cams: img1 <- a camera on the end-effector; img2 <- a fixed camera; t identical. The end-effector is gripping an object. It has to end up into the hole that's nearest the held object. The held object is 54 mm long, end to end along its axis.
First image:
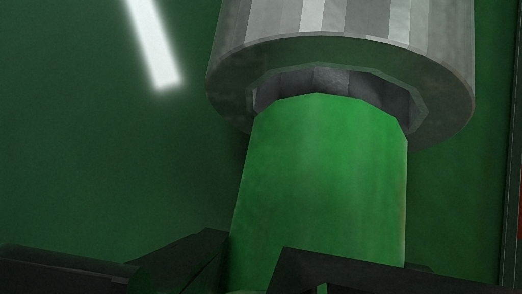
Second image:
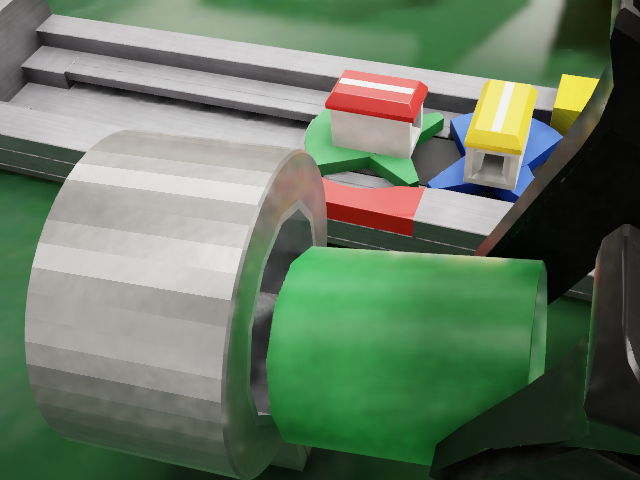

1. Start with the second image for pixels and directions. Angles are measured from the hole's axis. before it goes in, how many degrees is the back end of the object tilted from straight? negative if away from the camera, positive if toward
+8°
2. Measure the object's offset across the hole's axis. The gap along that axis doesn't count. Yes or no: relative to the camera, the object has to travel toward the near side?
Yes
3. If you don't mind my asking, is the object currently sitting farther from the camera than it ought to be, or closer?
farther
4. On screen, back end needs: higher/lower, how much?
Lower, 4°
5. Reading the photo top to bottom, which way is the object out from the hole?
Toward the bottom
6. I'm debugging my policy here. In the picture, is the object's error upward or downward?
Downward
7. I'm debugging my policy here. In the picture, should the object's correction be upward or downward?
Upward
